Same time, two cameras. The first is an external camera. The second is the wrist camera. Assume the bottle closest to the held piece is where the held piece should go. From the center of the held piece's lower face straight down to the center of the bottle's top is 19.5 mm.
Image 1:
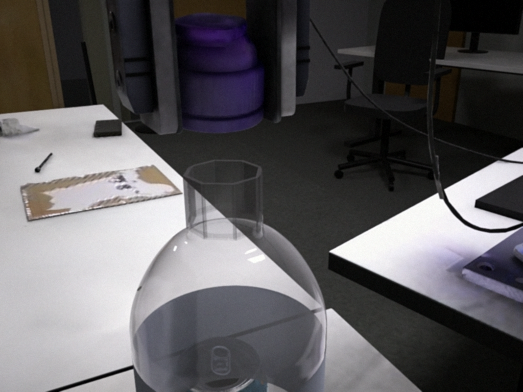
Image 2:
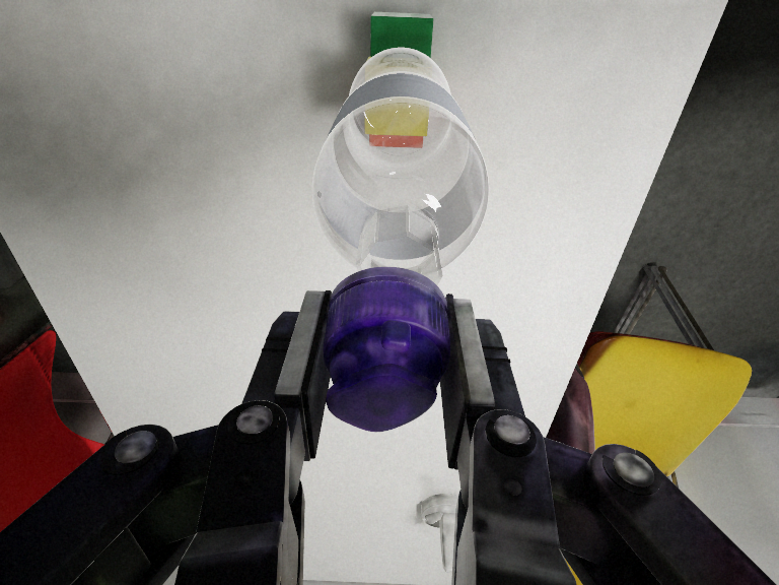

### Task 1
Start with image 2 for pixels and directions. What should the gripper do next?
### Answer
Swing the held piece's rear end 8° nearer to the camera, pivoting on its leading end. Shift the held piece 3.1 mm to the right. Then guide it straight on.
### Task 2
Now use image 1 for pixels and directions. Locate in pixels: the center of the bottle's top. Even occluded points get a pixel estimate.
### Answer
(223, 171)
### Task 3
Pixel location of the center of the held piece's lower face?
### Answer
(212, 114)
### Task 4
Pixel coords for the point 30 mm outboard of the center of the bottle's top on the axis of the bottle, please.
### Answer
(219, 79)
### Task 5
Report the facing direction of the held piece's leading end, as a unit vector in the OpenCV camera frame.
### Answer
[-0.05, 0.87, 0.49]
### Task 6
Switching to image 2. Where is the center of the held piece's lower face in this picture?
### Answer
(387, 311)
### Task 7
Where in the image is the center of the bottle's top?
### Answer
(399, 271)
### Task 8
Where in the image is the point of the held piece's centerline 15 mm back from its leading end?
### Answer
(385, 356)
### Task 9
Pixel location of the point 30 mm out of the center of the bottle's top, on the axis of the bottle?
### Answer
(399, 337)
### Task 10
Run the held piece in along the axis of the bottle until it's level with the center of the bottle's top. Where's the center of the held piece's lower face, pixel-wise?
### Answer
(389, 271)
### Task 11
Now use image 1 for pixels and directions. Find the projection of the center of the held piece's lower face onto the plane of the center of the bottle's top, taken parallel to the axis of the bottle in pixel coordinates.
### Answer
(214, 172)
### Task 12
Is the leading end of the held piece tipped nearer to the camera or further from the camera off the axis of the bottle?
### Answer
further
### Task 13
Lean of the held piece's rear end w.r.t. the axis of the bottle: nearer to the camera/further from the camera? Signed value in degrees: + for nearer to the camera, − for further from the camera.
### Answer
+8
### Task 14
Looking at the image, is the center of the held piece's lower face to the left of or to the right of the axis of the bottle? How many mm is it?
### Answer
2.8 mm left
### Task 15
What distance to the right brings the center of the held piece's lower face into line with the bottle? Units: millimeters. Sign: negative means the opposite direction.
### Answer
+2.8
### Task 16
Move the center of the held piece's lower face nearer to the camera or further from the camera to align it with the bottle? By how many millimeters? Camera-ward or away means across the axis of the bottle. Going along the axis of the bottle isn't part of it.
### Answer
1.5 mm further
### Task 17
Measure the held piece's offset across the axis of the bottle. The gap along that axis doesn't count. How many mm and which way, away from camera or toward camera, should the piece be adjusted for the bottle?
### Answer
1.5 mm away from the camera.
